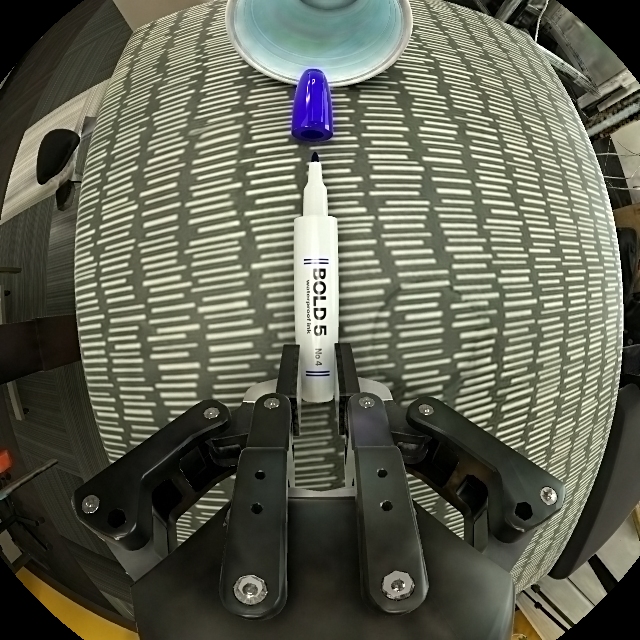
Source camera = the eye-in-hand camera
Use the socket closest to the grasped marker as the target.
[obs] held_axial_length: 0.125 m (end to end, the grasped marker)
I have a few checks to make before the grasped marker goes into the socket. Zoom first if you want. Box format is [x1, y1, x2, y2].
[240, 110, 350, 220]
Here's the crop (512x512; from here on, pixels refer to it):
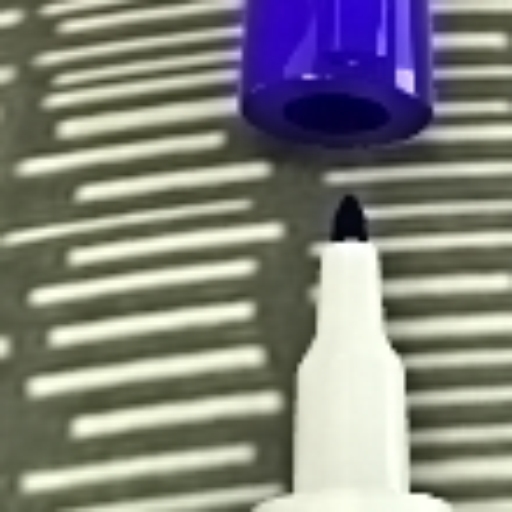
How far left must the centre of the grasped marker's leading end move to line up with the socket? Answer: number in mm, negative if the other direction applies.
1.5
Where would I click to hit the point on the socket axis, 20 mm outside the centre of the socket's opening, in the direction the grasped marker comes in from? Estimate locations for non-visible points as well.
(334, 257)
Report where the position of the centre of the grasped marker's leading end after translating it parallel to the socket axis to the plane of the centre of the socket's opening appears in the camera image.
(350, 99)
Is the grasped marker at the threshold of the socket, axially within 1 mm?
no
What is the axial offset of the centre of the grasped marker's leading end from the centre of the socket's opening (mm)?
13.2 mm
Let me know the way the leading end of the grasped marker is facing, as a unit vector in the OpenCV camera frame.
[-0.01, -1.00, -0.06]
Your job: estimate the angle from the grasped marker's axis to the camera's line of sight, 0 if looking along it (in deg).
58 degrees
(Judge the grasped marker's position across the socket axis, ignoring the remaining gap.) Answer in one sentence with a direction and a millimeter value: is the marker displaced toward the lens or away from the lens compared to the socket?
It is displaced 3.1 mm toward the lens.
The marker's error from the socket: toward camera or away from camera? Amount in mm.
Toward camera, 3.1 mm.
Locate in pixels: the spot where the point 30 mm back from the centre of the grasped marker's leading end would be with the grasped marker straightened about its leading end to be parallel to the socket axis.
(347, 439)
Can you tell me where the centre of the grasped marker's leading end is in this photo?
(349, 193)
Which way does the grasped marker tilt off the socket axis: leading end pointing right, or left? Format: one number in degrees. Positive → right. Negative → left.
-1
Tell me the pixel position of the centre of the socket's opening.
(336, 113)
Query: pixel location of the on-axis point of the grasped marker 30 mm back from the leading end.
(351, 435)
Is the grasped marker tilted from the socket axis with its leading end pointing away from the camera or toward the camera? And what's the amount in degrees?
away, 2 degrees
